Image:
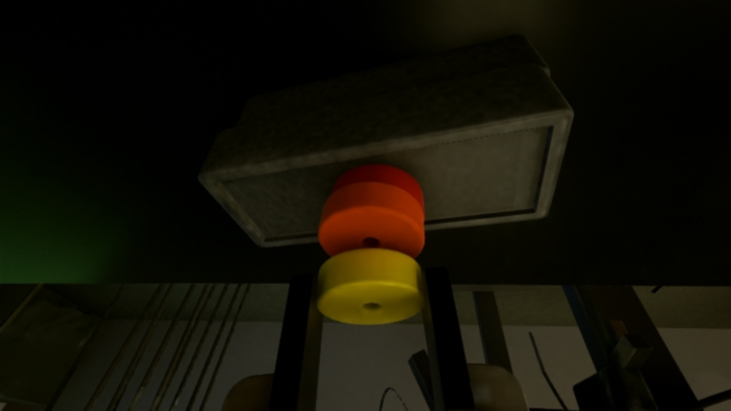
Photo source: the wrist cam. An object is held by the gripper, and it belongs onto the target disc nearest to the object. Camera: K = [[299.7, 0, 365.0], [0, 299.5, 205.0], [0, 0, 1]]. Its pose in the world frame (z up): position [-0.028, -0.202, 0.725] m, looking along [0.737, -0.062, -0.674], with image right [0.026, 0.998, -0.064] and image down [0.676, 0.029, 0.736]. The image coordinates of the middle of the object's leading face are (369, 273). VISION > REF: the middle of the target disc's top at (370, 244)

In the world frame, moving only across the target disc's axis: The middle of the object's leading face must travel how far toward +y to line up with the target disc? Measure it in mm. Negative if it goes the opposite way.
0.2
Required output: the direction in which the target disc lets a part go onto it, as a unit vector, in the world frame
[0.00, 0.00, -1.00]
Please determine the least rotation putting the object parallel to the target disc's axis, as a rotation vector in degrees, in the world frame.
[5, -3, 0]
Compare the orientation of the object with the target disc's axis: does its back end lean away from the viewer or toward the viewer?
away
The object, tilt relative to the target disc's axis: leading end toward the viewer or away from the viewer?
toward
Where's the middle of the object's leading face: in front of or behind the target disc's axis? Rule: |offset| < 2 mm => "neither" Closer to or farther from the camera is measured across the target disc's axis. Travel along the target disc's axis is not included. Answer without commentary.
behind
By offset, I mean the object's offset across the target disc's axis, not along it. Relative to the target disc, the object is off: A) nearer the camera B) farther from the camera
B
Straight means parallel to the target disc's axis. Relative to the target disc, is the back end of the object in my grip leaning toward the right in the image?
Yes
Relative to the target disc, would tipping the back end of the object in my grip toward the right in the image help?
No
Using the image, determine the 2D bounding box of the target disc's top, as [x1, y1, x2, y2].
[317, 208, 424, 271]
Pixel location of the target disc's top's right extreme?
(424, 247)
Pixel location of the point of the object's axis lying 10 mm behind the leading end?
(370, 302)
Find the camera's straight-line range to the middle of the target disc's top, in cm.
9.6 cm
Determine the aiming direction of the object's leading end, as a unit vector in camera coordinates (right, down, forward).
[-0.02, -0.77, 0.64]
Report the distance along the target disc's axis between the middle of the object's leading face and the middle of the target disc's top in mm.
4.2 mm
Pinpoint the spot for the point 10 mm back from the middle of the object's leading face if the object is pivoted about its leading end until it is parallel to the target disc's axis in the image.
(368, 302)
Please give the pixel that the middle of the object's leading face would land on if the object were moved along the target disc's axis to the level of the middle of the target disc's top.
(370, 262)
